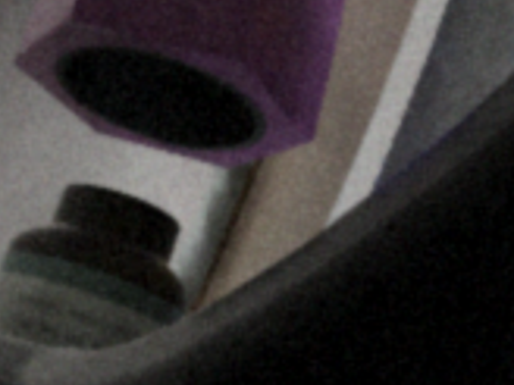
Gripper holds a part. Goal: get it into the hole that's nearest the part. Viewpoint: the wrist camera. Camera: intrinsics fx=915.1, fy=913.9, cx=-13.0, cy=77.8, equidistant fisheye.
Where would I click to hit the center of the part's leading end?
(121,210)
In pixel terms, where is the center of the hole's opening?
(159,102)
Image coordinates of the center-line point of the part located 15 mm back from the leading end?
(81,319)
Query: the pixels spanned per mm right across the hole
7.9
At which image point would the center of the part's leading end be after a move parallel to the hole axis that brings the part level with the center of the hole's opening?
(152,117)
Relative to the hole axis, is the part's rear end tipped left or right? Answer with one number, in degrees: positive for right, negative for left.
-1
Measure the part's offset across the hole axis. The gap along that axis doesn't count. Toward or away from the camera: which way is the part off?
Away from the camera
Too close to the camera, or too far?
Too far.
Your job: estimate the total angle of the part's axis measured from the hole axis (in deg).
1°
